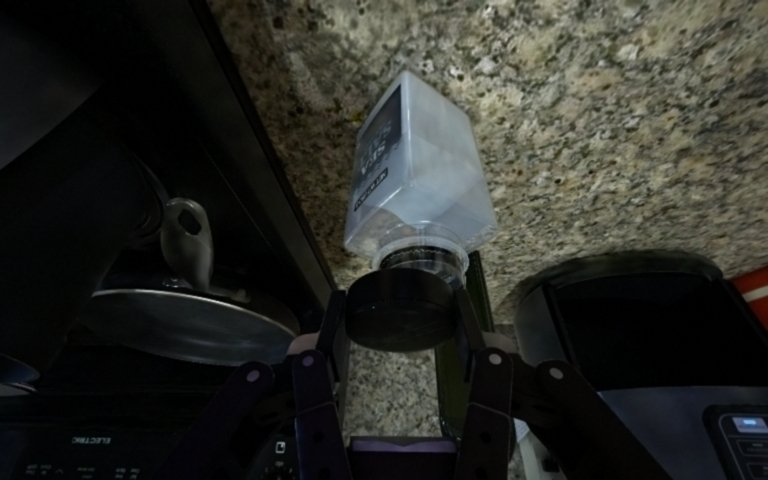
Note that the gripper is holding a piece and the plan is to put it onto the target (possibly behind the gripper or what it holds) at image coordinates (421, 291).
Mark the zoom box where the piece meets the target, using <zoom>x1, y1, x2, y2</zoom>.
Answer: <zoom>290, 150, 550, 410</zoom>
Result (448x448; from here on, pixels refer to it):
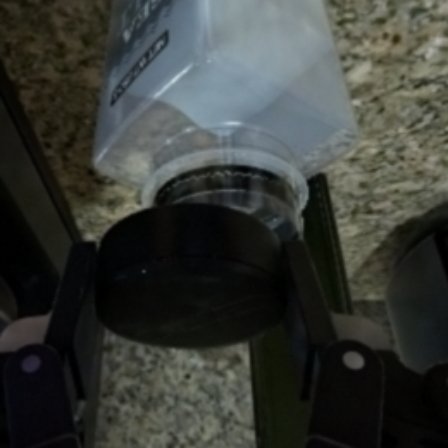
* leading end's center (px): x=189, y=254
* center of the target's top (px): x=226, y=244
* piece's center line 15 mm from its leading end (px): x=189, y=300
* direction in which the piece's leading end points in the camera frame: [0.02, -0.76, 0.65]
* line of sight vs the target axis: 63°
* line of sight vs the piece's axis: 60°
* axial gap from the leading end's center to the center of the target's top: 6.7 mm
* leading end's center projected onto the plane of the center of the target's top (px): x=188, y=234
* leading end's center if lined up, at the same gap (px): x=227, y=263

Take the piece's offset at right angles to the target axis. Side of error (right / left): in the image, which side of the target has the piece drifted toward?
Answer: Left

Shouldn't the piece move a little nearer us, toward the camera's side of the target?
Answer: No

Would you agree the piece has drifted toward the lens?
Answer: Yes

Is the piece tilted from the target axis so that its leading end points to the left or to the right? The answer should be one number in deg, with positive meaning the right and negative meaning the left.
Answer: -1

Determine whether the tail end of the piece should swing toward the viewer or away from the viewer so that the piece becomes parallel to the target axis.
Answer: away
